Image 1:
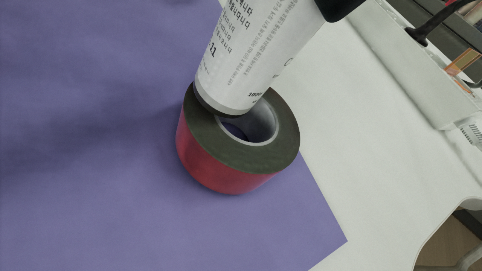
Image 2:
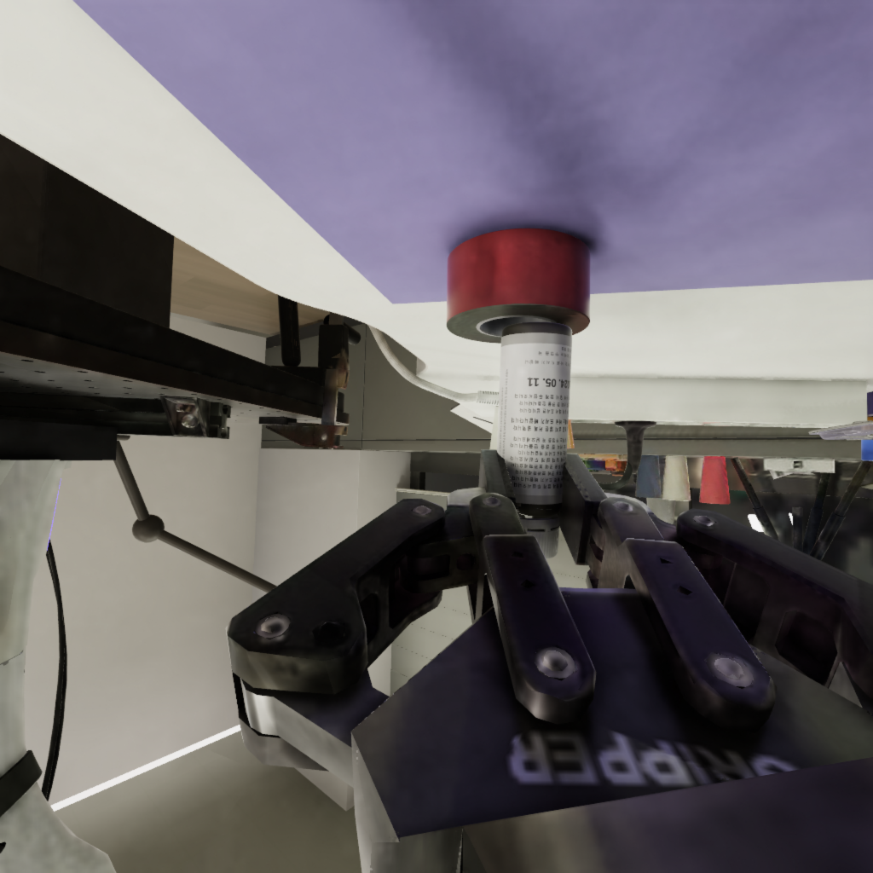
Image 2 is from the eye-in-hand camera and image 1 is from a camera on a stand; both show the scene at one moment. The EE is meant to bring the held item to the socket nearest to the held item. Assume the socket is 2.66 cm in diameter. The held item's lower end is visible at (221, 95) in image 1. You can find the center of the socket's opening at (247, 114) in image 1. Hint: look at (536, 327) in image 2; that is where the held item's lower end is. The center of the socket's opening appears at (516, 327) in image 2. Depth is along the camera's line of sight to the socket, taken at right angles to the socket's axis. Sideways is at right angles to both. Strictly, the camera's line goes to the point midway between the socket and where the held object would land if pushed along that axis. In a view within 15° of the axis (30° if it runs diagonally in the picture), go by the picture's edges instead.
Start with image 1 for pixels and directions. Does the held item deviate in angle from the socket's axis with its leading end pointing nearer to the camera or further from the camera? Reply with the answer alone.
Nearer
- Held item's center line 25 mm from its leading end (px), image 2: (533, 400)
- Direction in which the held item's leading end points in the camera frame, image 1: [-0.47, 0.49, 0.73]
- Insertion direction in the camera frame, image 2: [0.03, -1.00, 0.04]
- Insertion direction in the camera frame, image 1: [-0.39, 0.51, 0.77]
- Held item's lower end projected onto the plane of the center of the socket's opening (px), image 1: (219, 100)

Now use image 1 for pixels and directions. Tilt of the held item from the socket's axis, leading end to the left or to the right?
Left
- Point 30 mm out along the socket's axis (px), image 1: (290, 54)
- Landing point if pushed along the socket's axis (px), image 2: (536, 318)

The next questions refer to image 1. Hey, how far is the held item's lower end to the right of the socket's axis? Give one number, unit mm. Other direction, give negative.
-13

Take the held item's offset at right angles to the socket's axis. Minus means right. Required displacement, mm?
-13 mm
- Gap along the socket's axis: 3 mm

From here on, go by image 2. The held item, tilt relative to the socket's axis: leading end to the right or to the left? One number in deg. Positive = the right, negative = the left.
+1

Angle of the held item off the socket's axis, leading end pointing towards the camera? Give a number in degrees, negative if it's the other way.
+5

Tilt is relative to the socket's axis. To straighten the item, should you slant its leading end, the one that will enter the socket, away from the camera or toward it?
away

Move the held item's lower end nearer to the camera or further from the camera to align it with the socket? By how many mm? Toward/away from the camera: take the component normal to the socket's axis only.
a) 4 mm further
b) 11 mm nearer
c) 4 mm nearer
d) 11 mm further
d

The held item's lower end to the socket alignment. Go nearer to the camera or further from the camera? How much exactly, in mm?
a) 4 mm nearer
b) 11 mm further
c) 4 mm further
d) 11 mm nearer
b
